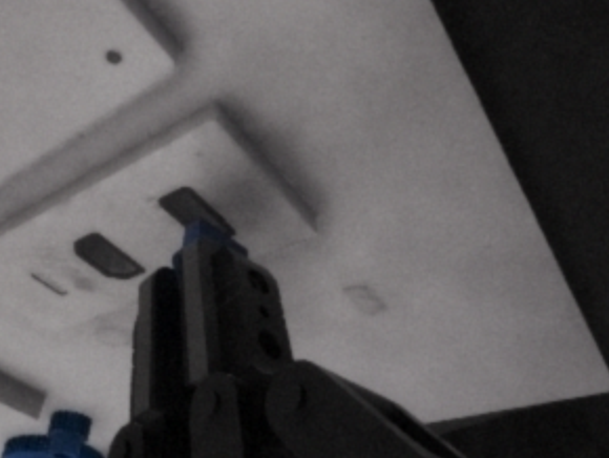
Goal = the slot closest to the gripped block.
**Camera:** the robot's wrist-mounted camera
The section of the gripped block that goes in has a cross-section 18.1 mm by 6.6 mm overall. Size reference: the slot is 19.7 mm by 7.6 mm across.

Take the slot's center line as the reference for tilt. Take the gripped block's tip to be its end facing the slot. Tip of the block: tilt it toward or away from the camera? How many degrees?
Toward, 7°
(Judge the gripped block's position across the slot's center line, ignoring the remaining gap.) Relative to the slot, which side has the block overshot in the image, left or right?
Right
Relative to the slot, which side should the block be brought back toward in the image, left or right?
Left
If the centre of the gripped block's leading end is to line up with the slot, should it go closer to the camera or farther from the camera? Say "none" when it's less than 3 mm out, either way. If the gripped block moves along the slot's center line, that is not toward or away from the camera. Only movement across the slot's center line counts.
none
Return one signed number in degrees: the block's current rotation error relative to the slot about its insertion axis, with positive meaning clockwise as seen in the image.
-12
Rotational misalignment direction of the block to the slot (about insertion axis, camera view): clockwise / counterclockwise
counterclockwise
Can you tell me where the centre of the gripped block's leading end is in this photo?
[217, 239]
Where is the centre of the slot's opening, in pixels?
[197, 217]
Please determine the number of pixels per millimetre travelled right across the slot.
3.5
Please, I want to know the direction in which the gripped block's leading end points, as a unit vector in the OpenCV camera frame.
[0.06, -0.66, 0.75]
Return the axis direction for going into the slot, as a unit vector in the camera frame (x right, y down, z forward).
[0.08, -0.75, 0.65]
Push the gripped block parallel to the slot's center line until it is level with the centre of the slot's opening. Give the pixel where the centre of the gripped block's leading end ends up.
[218, 218]
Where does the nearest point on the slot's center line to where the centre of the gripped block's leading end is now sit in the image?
[195, 238]
